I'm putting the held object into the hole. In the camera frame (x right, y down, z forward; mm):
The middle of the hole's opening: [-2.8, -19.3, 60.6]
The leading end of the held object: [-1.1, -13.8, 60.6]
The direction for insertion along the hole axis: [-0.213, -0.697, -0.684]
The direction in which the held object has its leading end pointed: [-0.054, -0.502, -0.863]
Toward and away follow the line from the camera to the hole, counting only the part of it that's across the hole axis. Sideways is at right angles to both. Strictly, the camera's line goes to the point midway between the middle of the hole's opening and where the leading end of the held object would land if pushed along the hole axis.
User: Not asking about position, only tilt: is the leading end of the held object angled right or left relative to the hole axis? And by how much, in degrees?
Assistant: 6° right
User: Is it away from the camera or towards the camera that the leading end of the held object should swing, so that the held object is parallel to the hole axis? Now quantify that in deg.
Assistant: 17° away
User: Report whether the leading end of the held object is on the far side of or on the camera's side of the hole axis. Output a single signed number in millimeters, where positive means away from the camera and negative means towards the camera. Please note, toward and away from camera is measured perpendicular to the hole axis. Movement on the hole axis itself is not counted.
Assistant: -4.0
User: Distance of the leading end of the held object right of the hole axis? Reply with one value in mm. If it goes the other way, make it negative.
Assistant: 0.2
